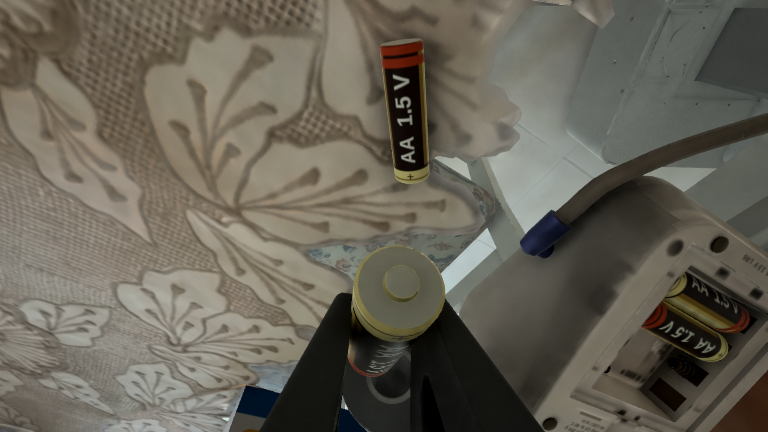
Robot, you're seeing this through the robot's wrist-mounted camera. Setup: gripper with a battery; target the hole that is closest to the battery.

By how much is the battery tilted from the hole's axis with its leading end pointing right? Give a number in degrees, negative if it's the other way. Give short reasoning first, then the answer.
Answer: Leading end at (371, 349)
50 mm back along its center line: (402, 281)
If it were straight, that would be at (352, 258)
The difference has a component of 49.8 px right
At about 6.61 px/mm, that's 49.8 / 6.61 = 7.5 mm
Its rear end leans asin(7.5 / 50) = 9° that way, so its leading end points left
Final answer: -9
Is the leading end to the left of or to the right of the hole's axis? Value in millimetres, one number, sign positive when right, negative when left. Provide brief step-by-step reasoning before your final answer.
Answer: Leading end at (371, 349), hole at (392, 373)
Gap along the axis ≈ 29.1 mm
Pushed straight in, it lands at (376, 372)
Its miss has a component of 15.3 px left
Scale that way ≈ 2.81 px/mm
Offset = 15.3 / 2.81 = 5.4 mm
Final answer: -5.4
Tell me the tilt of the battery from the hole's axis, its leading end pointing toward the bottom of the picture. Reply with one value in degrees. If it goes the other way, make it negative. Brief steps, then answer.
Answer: Leading end at (371, 349)
50 mm back along its center line: (402, 281)
If it were straight, that would be at (352, 258)
The difference has a component of 21.3 px toward the bottom of the picture
At about 5.9 px/mm, that's 21.3 / 5.9 = 3.6 mm
Its rear end leans asin(3.6 / 50) = 4° that way, so its leading end points toward the top of the picture
Final answer: -4
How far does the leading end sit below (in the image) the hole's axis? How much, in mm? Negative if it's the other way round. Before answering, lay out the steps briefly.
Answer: Leading end at (371, 349), hole at (392, 373)
Gap along the axis ≈ 29.1 mm
Pushed straight in, it lands at (376, 372)
Its miss has a component of 1.4 px toward the top of the picture
Scale that way ≈ 3.09 px/mm
Offset = 1.4 / 3.09 = 0.5 mm
Final answer: -0.5
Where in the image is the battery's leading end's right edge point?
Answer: (396, 349)
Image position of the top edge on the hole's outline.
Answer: (391, 350)
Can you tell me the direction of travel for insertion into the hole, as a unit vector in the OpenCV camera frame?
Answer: [0.03, 0.62, 0.78]
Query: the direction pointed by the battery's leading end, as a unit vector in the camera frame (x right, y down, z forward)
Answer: [-0.12, 0.56, 0.82]
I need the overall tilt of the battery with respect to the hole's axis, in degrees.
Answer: 10°
